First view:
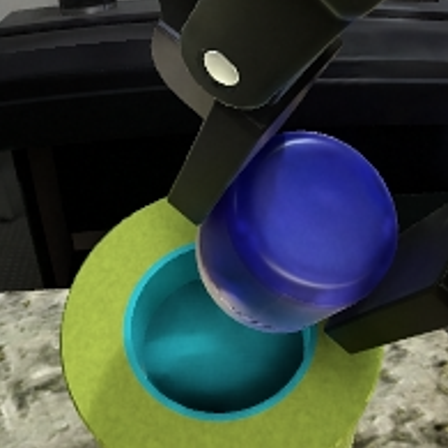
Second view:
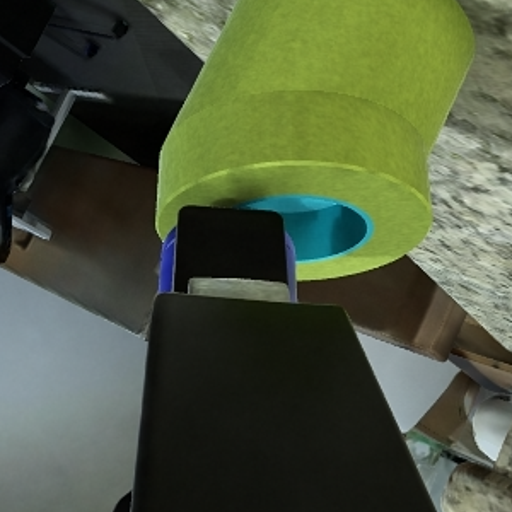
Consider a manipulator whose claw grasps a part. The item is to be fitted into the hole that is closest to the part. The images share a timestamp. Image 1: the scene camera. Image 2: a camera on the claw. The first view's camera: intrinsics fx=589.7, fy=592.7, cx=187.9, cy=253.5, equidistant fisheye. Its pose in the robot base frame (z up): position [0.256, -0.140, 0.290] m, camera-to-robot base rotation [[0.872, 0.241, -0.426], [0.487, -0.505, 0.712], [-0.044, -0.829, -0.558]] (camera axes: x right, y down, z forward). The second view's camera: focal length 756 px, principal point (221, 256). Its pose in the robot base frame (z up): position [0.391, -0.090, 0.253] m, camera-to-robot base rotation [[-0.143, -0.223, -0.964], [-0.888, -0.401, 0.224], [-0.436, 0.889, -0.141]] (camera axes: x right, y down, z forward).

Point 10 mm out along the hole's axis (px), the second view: (292, 271)
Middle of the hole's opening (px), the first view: (219, 324)
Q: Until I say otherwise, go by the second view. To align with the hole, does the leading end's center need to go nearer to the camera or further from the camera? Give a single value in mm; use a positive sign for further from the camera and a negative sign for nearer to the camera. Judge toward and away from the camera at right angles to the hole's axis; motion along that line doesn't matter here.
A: 4.1
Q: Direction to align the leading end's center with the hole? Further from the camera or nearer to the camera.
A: Further
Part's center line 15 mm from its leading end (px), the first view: (303, 227)
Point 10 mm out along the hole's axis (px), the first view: (217, 304)
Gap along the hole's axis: 8.0 mm
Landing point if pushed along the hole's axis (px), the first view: (272, 272)
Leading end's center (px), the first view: (274, 253)
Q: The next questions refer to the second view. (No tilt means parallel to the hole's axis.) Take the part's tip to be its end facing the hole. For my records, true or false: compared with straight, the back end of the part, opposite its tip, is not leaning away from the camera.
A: True
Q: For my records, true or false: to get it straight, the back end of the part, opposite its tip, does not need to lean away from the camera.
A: False
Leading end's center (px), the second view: (228, 256)
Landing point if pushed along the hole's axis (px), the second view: (229, 224)
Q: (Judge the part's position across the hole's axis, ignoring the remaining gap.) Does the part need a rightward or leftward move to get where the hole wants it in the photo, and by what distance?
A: Rightward, 14.9 mm
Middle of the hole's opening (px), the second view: (291, 232)
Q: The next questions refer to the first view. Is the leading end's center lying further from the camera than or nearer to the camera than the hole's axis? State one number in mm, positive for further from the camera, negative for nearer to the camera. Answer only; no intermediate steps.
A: 11.1
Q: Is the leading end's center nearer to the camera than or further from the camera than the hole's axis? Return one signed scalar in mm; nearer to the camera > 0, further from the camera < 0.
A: -11.1
